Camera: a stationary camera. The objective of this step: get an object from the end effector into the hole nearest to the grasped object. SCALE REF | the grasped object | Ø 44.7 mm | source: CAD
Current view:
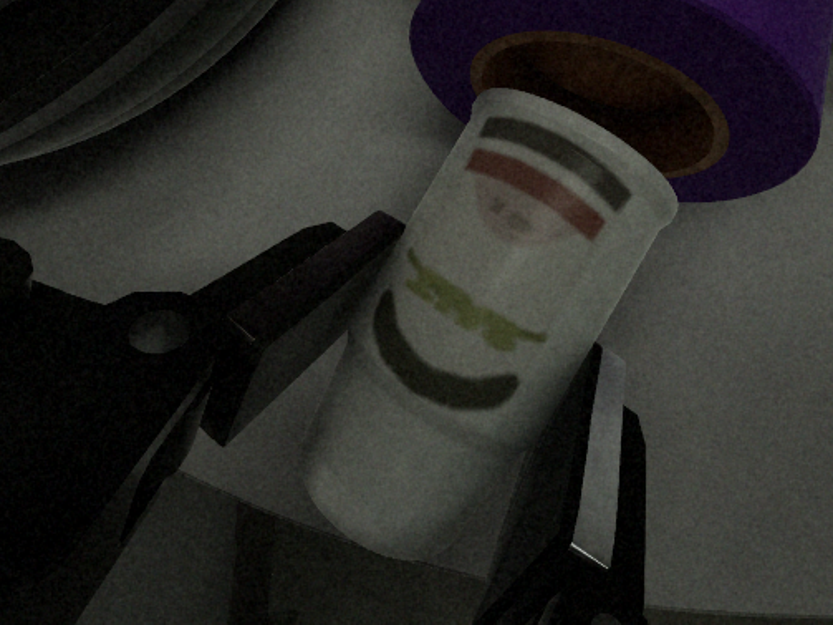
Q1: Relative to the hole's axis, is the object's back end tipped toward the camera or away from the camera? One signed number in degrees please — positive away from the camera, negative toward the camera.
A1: +7
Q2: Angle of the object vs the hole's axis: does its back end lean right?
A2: no
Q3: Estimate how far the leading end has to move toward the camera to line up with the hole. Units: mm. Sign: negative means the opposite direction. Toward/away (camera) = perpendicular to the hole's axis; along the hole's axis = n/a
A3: 0
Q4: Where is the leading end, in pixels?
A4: (574, 153)
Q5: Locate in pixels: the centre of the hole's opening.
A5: (590, 118)
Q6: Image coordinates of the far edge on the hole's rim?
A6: (575, 160)
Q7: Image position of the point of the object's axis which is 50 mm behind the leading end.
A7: (436, 387)
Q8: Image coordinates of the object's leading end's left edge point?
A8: (480, 100)
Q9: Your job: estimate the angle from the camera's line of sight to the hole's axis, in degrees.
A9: 62°
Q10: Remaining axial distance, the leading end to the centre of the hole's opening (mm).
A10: 8 mm
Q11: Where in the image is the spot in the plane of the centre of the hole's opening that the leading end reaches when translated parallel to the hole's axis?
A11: (586, 118)
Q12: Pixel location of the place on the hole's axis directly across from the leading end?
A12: (578, 153)
